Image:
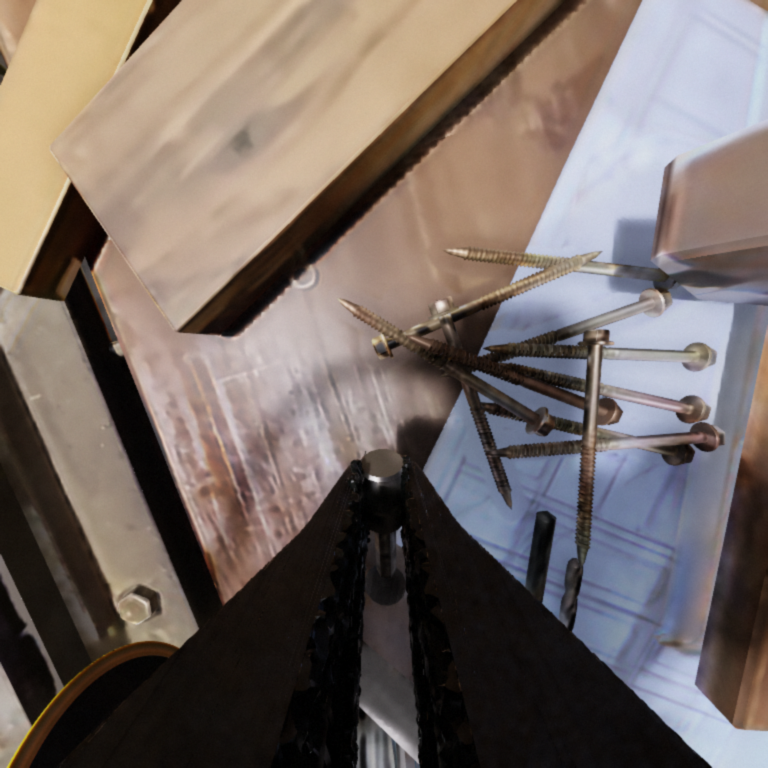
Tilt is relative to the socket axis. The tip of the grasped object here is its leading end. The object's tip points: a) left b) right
b

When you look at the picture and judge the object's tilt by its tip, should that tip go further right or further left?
The tip should go further left.

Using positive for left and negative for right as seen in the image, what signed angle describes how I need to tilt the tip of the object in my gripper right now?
7°

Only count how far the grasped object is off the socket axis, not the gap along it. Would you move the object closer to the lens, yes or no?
Yes

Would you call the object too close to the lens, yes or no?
No

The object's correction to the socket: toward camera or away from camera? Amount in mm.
Toward camera, 3.3 mm.
